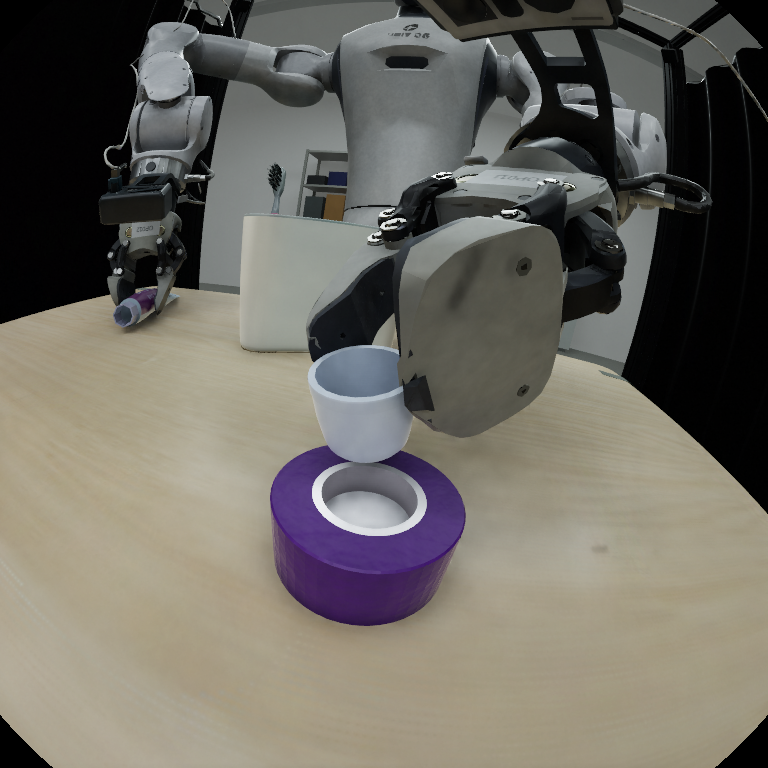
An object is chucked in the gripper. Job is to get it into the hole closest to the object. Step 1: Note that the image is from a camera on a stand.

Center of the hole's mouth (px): (370, 494)
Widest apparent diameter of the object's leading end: 83 px
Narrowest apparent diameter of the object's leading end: 54 px
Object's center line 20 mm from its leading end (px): (363, 378)
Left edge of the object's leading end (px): (326, 433)
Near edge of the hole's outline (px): (365, 527)
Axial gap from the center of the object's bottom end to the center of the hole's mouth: 13.6 mm
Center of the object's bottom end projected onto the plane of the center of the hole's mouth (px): (361, 471)
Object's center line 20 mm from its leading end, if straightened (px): (376, 373)
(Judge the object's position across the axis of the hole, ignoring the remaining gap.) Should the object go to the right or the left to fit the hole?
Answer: It should go to the right.
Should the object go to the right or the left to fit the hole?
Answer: It should go to the right.
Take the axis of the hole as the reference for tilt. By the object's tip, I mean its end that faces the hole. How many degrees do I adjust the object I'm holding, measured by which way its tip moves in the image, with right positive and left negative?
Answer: -9°
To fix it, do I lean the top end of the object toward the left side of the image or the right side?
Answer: Right side
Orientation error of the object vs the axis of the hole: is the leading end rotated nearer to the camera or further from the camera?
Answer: Further
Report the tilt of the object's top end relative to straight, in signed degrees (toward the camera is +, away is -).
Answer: +12°
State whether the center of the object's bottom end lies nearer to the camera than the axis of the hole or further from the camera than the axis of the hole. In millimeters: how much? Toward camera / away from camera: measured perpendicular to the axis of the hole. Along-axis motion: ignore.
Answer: Further, 10.6 mm
